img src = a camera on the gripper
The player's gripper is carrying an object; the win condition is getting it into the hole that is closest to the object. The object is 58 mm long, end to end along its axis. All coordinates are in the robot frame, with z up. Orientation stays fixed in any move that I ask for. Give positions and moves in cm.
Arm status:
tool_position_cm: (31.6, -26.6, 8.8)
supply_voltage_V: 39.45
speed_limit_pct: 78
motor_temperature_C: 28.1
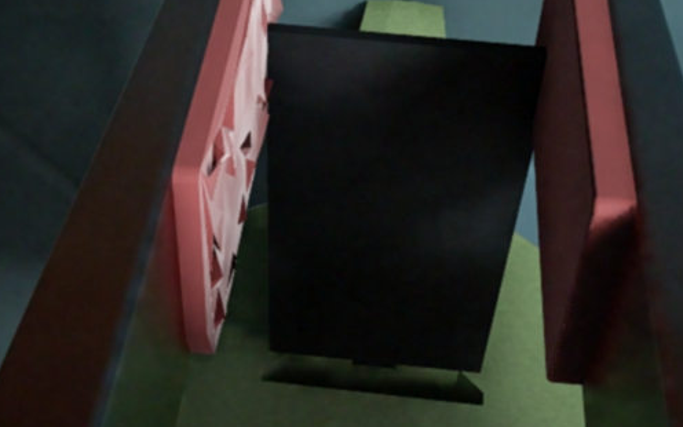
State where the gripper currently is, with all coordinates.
(31.6, -26.6, 8.8)
